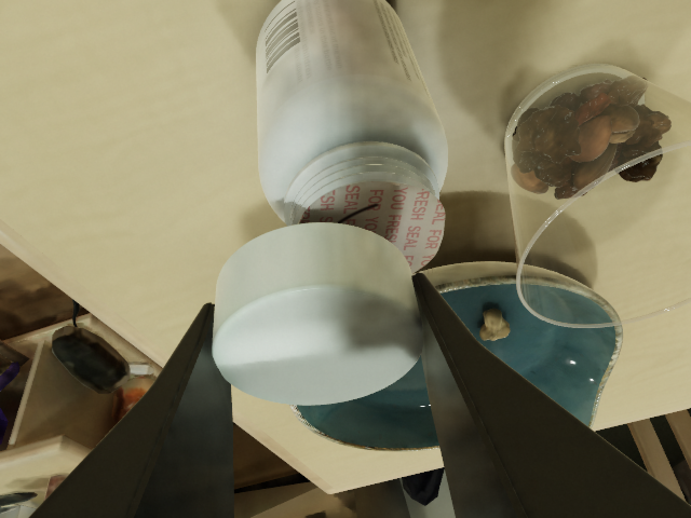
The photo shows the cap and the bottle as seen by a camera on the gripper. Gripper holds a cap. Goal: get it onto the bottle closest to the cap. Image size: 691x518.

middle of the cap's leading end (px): [315, 292]
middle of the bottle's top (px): [370, 242]
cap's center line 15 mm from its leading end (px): [319, 347]
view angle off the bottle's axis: 48 degrees
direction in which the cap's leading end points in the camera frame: [-0.10, -0.73, 0.67]
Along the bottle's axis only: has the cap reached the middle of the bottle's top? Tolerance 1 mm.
no
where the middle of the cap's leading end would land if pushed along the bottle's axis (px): [312, 261]
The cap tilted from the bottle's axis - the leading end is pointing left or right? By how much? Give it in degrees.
right, 1 degree
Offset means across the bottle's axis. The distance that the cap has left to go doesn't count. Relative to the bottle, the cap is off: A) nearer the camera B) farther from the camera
B
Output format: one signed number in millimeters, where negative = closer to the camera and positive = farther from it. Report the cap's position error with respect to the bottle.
3.3
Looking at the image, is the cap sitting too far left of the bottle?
Yes
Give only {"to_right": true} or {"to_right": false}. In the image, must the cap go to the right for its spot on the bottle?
{"to_right": true}
